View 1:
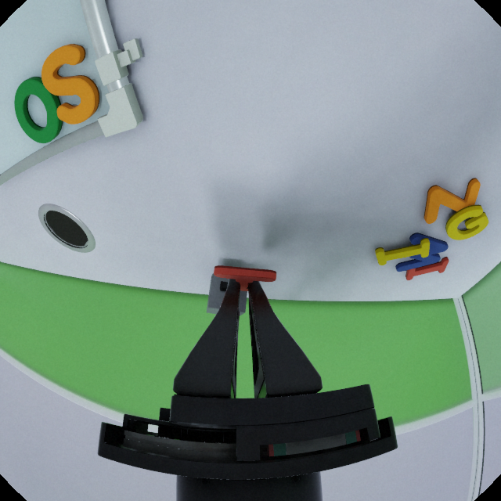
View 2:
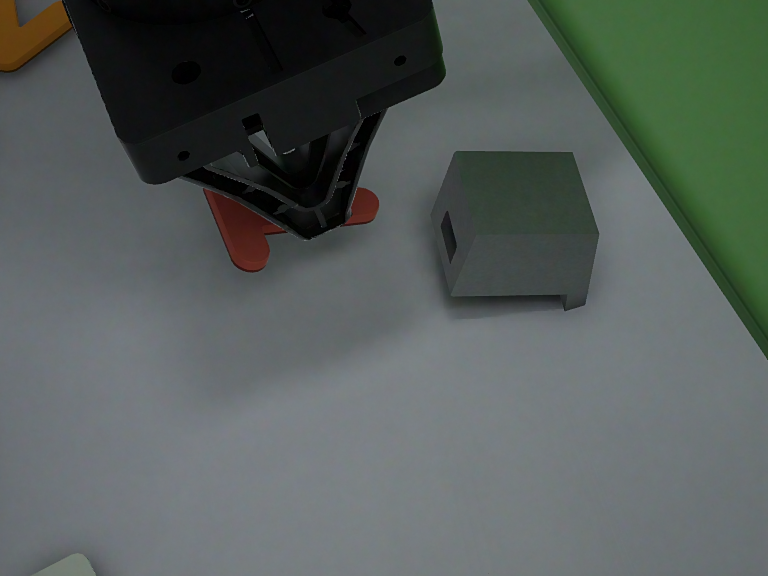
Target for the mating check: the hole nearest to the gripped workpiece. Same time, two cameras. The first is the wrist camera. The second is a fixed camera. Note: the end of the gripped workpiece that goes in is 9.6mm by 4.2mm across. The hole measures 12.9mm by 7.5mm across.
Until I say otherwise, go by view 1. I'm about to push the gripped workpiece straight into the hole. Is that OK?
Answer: No. Swing the gripped workpiece's tail end 10.6 degrees right and 2.4 degrees toward the top of the picture, pivoting on its leading end. Shift the gripped workpiece 7.8 mm left and 4.5 mm toward the top of the picture. Then push it straight in.
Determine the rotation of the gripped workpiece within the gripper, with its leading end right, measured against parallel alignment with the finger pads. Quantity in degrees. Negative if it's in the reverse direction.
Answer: +0.6
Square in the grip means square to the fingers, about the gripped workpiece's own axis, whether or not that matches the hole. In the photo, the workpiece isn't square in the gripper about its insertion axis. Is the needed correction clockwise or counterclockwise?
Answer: Counterclockwise
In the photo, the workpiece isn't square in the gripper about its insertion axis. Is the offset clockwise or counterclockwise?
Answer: Clockwise
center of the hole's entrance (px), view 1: (228, 287)
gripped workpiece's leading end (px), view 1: (243, 288)
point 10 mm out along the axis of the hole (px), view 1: (230, 284)
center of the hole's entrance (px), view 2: (448, 236)
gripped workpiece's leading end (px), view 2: (377, 203)
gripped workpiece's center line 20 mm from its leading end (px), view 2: (306, 211)
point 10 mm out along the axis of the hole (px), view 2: (412, 236)
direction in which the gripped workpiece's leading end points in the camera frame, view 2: [0.90, -0.13, 0.42]
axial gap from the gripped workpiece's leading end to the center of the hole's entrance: 19.0 mm
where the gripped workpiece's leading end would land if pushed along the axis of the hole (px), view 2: (446, 203)
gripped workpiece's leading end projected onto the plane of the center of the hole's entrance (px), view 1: (238, 293)
